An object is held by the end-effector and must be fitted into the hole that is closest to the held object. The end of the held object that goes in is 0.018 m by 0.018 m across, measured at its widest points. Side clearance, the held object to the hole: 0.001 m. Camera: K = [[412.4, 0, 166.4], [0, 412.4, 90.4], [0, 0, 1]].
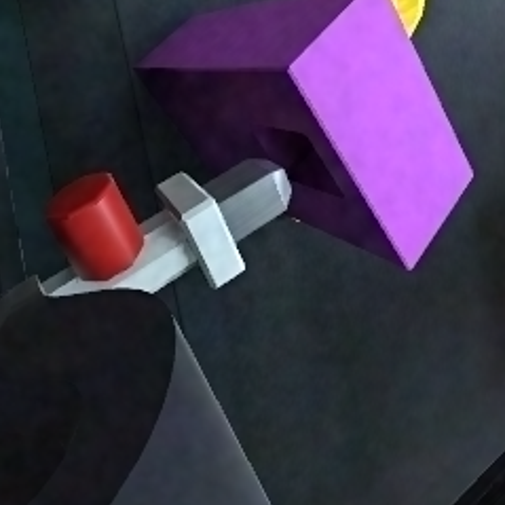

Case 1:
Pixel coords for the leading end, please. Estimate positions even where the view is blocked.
[280, 174]
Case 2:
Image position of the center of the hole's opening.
[293, 158]
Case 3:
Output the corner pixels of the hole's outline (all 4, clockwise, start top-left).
[245, 122], [305, 133], [346, 199], [283, 178]
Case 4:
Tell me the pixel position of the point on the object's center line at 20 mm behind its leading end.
[205, 221]
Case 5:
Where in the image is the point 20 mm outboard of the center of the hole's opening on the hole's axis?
[238, 222]
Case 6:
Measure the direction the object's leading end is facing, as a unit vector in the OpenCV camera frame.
[0.86, -0.45, 0.22]
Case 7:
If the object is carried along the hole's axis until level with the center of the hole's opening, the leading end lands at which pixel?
[296, 155]
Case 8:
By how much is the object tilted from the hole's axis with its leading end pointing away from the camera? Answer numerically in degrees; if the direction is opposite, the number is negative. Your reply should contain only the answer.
1
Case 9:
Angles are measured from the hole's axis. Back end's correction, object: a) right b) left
a
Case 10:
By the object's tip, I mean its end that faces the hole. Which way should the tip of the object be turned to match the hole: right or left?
Left
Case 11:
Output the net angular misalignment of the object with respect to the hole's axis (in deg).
15
